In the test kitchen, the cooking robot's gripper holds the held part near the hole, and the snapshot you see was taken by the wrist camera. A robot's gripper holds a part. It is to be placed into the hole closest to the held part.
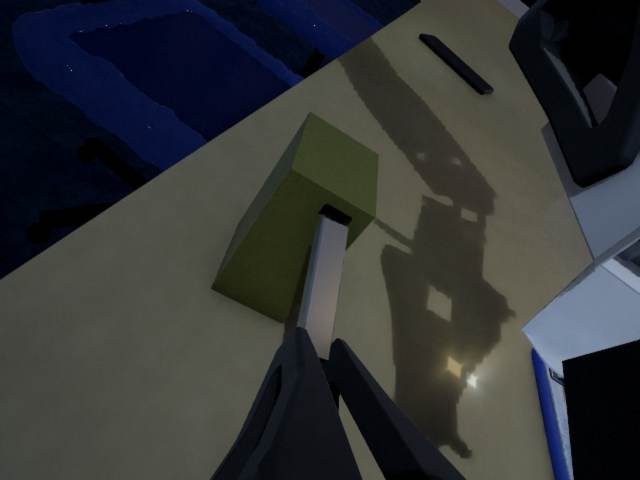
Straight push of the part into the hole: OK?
Not yet. Tilt the part's tail end 20° toward the viewer, pivoting on its leading end. Then guide it straight in.

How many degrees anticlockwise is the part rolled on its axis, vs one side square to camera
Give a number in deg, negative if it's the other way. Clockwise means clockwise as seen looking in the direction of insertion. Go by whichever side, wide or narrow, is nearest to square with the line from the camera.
-23
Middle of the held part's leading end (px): (333, 225)
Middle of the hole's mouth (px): (334, 216)
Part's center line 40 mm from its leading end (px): (316, 321)
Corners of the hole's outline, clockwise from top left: (325, 202), (353, 218), (343, 230), (316, 215)
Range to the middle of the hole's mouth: 19.3 cm
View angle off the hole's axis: 36°
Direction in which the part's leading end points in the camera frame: [0.15, -0.84, 0.52]
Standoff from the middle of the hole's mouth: 6 mm
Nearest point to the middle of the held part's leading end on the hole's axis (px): (333, 226)
